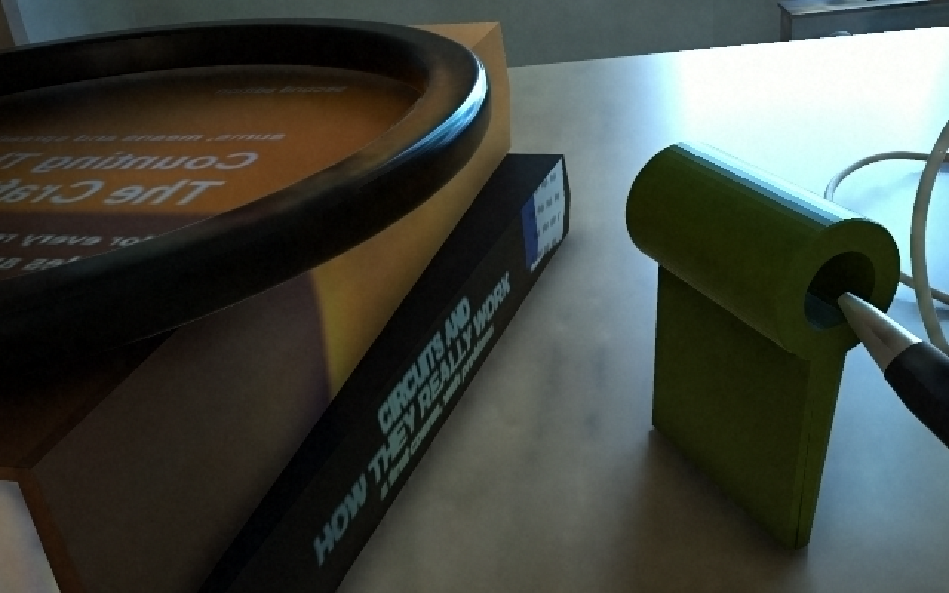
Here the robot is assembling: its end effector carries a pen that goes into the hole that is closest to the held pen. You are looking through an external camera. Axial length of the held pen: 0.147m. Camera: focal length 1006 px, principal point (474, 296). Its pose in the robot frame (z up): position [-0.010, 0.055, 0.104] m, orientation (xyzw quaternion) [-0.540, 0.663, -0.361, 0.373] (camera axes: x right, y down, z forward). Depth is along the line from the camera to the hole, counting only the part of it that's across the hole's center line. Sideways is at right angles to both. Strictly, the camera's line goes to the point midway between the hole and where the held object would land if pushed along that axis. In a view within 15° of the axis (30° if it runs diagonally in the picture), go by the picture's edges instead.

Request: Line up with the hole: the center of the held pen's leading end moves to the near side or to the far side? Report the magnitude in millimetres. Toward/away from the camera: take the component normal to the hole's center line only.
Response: 0.5 mm to the far side

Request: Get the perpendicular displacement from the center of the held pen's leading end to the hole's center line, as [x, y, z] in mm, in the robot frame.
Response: [0.2, -0.7, 0.1]

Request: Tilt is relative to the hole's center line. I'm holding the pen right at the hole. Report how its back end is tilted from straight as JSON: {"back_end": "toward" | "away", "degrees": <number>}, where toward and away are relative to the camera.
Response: {"back_end": "away", "degrees": 14}

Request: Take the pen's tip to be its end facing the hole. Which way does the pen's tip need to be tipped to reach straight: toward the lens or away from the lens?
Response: Away from the lens, by 14°.

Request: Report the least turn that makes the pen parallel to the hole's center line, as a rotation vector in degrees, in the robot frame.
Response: [-5, 20, -2]

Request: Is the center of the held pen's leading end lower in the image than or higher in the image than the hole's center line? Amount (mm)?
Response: 0.5 mm lower

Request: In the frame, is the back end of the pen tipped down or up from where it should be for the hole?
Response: down

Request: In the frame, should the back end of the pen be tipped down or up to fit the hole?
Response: up

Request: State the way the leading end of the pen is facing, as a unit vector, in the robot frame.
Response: [0.90, 0.27, 0.34]

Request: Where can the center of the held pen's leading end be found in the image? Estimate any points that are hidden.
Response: (843, 297)

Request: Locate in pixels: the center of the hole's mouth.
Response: (840, 292)

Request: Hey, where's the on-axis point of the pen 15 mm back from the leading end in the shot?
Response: (901, 357)

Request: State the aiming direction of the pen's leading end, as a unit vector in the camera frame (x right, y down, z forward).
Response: [-0.42, -0.66, 0.62]

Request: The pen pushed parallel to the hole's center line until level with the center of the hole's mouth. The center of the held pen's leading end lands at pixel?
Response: (837, 293)

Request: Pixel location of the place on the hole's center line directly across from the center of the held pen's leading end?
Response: (846, 296)
